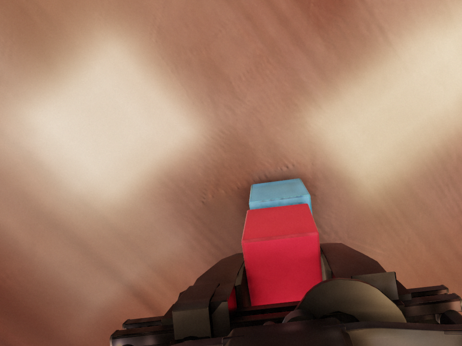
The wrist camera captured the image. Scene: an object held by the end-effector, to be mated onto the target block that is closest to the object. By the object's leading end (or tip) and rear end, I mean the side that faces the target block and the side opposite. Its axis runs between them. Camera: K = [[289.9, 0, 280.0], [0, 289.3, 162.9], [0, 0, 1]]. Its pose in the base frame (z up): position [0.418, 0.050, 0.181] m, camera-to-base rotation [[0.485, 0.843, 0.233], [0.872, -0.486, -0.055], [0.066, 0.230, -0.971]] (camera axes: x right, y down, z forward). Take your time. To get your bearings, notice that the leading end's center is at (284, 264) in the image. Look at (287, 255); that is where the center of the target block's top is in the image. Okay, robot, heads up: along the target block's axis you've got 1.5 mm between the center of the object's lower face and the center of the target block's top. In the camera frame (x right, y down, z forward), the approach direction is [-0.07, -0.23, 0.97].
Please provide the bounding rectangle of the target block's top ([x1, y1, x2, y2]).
[247, 193, 322, 312]
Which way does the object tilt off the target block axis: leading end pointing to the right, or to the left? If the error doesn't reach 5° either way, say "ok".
ok
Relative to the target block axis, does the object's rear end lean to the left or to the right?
Left
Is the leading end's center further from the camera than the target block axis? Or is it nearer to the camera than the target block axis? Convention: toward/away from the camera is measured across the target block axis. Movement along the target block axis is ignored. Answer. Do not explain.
Further
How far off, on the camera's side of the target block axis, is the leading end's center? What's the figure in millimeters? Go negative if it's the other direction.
-3.5
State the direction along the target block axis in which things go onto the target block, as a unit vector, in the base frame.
[0.00, 0.00, -1.00]
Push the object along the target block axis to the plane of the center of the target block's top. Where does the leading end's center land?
(284, 262)
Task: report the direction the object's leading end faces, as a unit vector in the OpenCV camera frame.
[-0.03, -0.24, 0.97]
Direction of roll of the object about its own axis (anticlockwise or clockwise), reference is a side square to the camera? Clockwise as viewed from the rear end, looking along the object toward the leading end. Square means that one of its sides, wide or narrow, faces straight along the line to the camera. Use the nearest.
Anticlockwise
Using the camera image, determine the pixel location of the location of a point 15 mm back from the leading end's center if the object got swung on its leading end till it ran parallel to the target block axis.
(287, 284)
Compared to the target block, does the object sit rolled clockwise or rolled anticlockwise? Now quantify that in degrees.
1° clockwise
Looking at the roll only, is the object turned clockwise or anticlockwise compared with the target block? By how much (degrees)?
1° clockwise
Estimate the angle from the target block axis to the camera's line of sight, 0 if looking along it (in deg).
31
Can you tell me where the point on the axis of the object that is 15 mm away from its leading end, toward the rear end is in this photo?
(286, 284)
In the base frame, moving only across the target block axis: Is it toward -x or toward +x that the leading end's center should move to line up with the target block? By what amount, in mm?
2.5 mm -x
